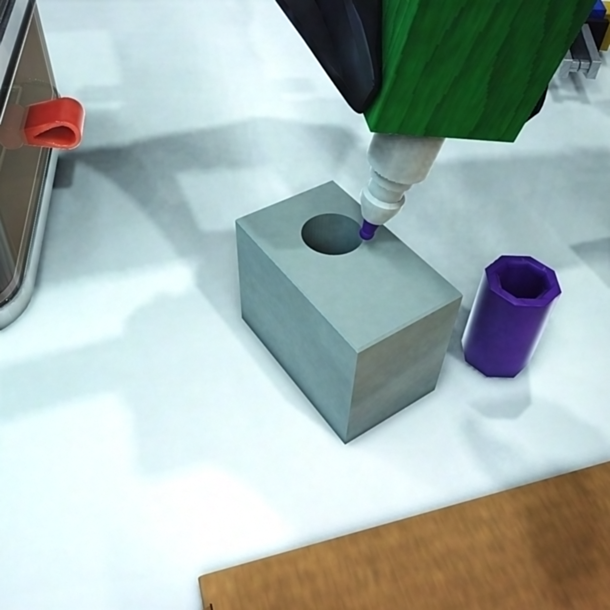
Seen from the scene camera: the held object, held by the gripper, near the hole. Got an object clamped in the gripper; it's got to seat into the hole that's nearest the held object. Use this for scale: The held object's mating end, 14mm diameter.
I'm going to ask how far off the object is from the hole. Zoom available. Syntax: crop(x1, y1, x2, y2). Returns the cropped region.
crop(240, 60, 530, 350)
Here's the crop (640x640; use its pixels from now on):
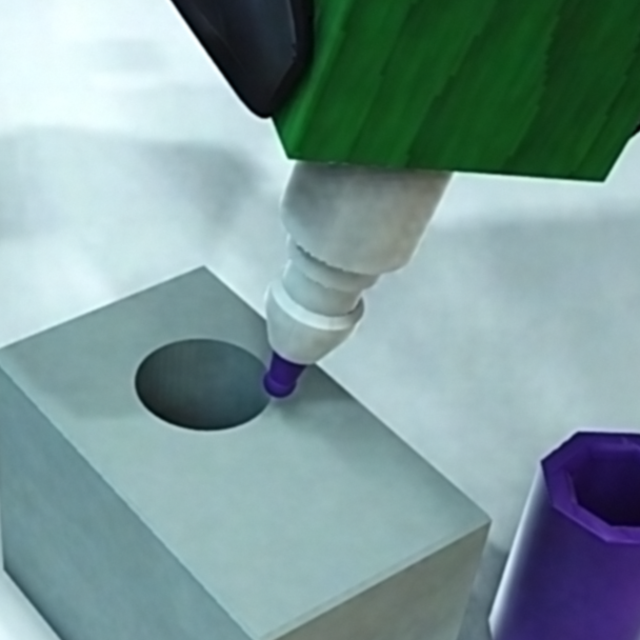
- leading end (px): x=275, y=392
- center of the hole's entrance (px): x=203, y=383
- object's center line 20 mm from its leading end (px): x=336, y=253
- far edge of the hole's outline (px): x=209, y=339
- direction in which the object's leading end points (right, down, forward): [-0.23, 0.61, 0.76]
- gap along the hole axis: 0.0031 m
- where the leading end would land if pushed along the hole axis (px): x=272, y=413
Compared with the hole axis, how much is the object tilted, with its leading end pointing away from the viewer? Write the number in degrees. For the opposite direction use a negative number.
2
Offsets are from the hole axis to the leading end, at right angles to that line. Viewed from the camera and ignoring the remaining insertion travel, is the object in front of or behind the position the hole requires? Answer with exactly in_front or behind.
in_front
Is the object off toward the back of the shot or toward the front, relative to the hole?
Toward the front
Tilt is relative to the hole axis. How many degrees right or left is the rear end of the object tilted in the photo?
12° right.
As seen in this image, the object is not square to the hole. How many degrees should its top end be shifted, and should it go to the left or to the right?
12 degrees, to the left
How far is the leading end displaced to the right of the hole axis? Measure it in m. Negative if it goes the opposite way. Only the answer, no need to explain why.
0.0080
